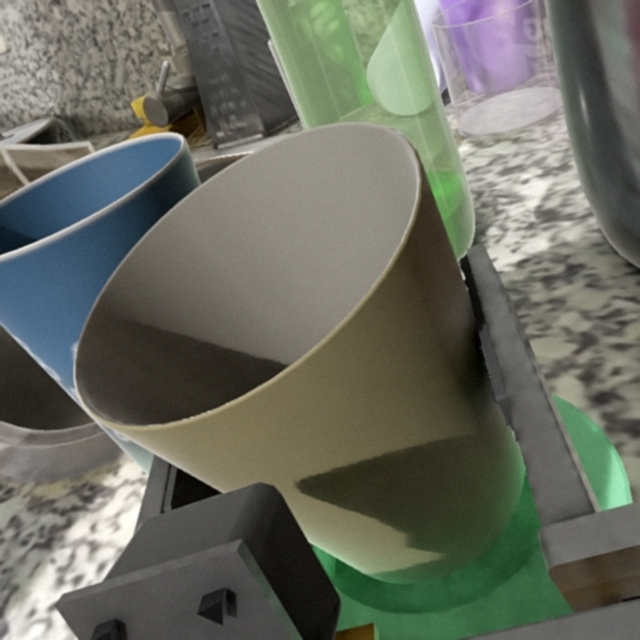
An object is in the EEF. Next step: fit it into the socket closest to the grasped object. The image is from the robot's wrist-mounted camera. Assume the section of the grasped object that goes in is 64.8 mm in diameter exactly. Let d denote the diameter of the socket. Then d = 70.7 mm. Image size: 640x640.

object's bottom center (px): [422, 482]
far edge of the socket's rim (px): [395, 426]
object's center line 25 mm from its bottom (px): [382, 434]
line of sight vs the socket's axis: 43°
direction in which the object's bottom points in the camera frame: [0.50, 0.64, 0.59]
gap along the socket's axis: 7 mm
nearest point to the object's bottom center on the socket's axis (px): [418, 483]
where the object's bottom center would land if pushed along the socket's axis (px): [429, 499]
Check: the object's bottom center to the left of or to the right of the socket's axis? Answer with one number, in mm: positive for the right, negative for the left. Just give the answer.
1
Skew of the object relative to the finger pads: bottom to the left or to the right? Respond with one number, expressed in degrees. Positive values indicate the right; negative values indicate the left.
1
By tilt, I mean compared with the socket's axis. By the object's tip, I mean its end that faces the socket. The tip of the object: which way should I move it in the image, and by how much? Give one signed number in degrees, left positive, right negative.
11°
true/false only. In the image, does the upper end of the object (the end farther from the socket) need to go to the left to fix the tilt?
false
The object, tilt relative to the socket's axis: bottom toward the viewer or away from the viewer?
away
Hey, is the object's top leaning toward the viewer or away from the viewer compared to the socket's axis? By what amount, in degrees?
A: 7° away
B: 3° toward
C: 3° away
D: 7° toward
D
